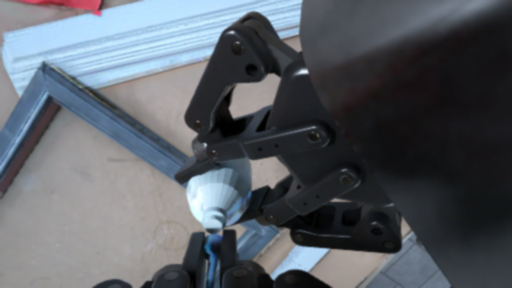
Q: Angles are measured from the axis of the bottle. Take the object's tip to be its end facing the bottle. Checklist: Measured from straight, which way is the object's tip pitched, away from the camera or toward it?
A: The tip is pitched 4° away from the camera.
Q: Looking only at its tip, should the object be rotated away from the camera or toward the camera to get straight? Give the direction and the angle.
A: Toward the camera, 4°
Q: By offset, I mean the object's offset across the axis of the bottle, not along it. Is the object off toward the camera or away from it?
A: away
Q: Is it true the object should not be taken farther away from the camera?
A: Yes
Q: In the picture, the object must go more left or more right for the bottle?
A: More left
